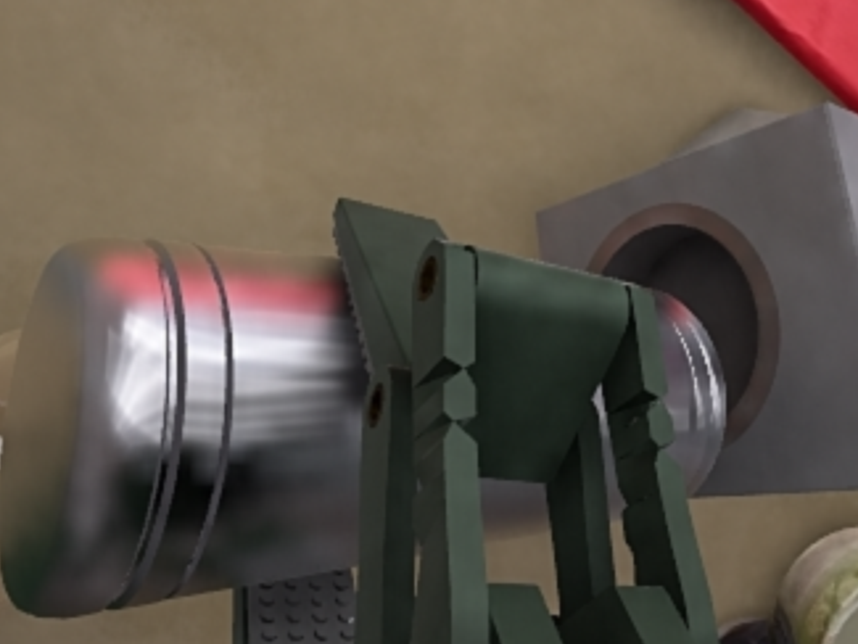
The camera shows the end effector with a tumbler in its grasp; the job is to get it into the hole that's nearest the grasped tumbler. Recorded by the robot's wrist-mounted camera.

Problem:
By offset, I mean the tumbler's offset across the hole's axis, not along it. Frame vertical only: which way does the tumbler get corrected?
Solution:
Toward the top
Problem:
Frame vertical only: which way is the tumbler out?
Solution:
Toward the bottom
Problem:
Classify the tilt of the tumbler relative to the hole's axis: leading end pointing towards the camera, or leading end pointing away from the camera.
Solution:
Towards
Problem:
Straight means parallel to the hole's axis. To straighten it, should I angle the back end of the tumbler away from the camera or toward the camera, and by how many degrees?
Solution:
Toward the camera, 4 degrees
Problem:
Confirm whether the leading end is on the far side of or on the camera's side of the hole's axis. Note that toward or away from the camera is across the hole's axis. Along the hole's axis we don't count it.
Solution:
Camera's side
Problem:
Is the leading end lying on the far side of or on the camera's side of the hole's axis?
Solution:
Camera's side
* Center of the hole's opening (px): (666, 328)
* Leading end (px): (643, 396)
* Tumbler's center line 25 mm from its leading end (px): (580, 399)
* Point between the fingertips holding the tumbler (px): (332, 348)
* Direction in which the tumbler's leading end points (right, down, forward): [0.74, 0.15, 0.66]
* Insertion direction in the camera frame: [0.69, 0.14, 0.71]
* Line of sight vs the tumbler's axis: 43°
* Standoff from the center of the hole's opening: 19 mm
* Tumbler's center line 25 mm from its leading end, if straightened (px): (584, 400)
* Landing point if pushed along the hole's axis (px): (682, 394)
